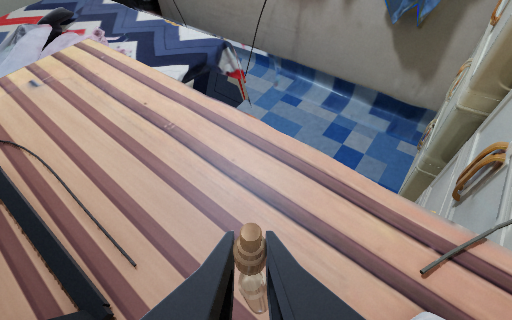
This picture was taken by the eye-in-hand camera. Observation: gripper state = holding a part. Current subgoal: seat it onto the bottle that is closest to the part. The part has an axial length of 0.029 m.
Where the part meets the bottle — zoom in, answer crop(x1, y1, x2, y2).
crop(200, 220, 300, 320)
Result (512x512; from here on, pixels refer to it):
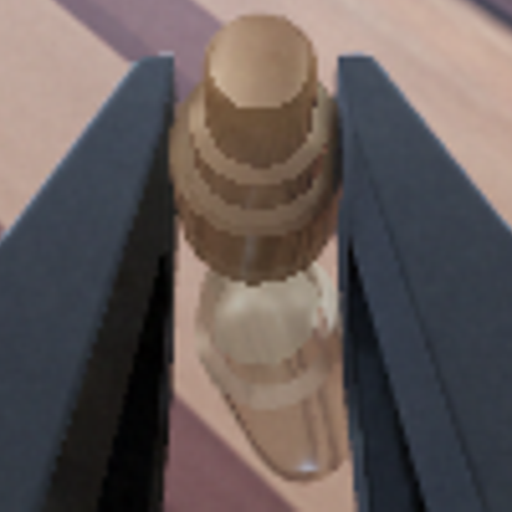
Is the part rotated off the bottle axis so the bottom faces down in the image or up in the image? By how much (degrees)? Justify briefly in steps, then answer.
Bottom at (258, 198)
20 mm back along its center line: (259, 110)
If it were straight, that would be at (234, 118)
The difference has a component of 7.6 px up in the image
At about 13.53 px/mm, that's 7.6 / 13.53 = 0.6 mm
Its top leans asin(0.6 / 20) = 2° that way, so its bottom points down in the image
Final answer: 2 deg down
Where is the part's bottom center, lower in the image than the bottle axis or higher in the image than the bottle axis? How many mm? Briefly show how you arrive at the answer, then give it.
Bottom at (258, 198), bottle at (260, 297)
Gap along the axis ≈ 5.7 mm
Pushed straight on, it lands at (264, 216)
Its miss has a component of 80.6 px up in the image
Scale that way ≈ 12.11 px/mm
Offset = 80.6 / 12.11 = 6.7 mm
Final answer: 6.7 mm higher
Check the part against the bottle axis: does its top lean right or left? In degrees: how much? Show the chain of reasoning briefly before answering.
Bottom at (258, 198)
20 mm back along its center line: (259, 110)
If it were straight, that would be at (234, 118)
The difference has a component of 24.0 px right
At about 13.57 px/mm, that's 24.0 / 13.57 = 1.8 mm
Its top leans asin(1.8 / 20) = 5° that way, so its bottom points left
Final answer: 5 deg right
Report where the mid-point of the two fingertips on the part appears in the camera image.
(255, 112)
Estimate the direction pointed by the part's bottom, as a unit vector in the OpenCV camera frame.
[-0.02, 0.62, 0.78]
